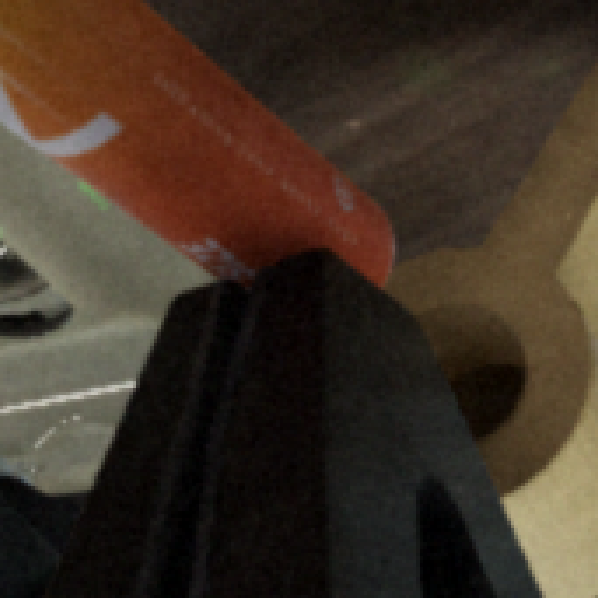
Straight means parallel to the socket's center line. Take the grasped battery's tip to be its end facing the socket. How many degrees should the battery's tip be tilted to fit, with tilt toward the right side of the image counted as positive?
-12°

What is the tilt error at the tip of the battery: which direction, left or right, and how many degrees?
Right, 12°

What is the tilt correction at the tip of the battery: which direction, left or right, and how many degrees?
Left, 12°

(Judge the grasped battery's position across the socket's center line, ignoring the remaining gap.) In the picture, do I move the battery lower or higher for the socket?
Move it higher in the picture.
